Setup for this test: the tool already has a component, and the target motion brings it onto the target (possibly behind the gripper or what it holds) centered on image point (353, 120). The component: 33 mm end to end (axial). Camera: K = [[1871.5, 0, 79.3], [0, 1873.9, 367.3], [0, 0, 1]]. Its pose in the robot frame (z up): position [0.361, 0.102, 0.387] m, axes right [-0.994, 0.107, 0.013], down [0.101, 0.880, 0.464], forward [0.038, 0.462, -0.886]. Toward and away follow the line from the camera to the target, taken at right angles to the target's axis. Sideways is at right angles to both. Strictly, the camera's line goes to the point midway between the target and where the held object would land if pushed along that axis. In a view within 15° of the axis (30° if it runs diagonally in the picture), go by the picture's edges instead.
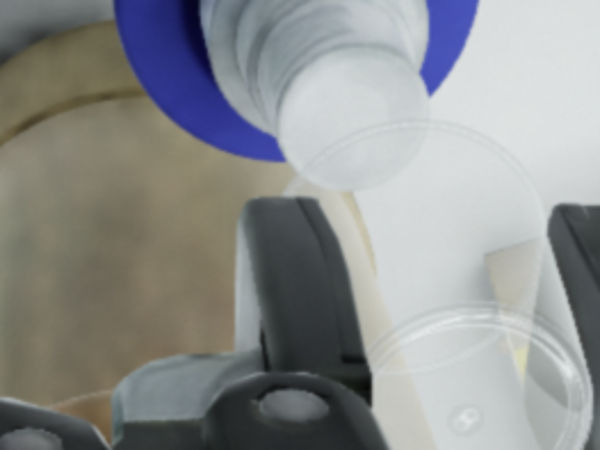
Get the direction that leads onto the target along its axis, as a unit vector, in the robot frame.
[0.00, 0.00, -1.00]
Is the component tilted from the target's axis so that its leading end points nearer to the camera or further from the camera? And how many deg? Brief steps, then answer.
If it were straight, the component would be seen about 26° from end-on
It's seen about 27° from end-on
Its rear end leans 27 - 26 = 1° further from the camera, so its leading end points nearer to the camera
Final answer: Nearer, 1 deg
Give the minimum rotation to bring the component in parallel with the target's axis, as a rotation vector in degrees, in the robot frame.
[1, -1, 0]
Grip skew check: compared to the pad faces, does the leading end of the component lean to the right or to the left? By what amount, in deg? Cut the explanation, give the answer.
0 deg
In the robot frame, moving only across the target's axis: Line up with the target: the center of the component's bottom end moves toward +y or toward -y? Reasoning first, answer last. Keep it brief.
Move to the right ≈ 0.1 mm, along [-0.95, -0.32, 0.00]
Move further from the camera ≈ -2.5 mm, along [-0.32, 0.95, 0.00]
y: 0.1 × -0.32 + -2.5 × 0.95 = -2.4 mm
Final answer: -y
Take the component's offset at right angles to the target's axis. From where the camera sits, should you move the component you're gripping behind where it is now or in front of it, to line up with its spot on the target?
In front
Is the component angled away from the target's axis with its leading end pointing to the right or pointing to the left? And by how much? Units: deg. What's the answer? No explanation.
Right, 1 deg
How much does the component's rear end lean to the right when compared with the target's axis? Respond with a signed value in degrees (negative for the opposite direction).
-1
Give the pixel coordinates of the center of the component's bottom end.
(405, 250)
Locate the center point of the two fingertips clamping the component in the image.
(424, 297)
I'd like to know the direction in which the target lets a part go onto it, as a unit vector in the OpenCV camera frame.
[-0.01, -0.46, 0.89]
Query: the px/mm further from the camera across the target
8.3
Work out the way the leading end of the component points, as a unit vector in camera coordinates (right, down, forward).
[0.00, -0.48, 0.88]
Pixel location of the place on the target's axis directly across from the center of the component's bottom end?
(397, 228)
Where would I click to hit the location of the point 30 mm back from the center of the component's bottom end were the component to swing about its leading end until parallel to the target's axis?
(465, 396)
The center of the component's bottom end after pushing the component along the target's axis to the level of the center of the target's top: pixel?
(360, 139)
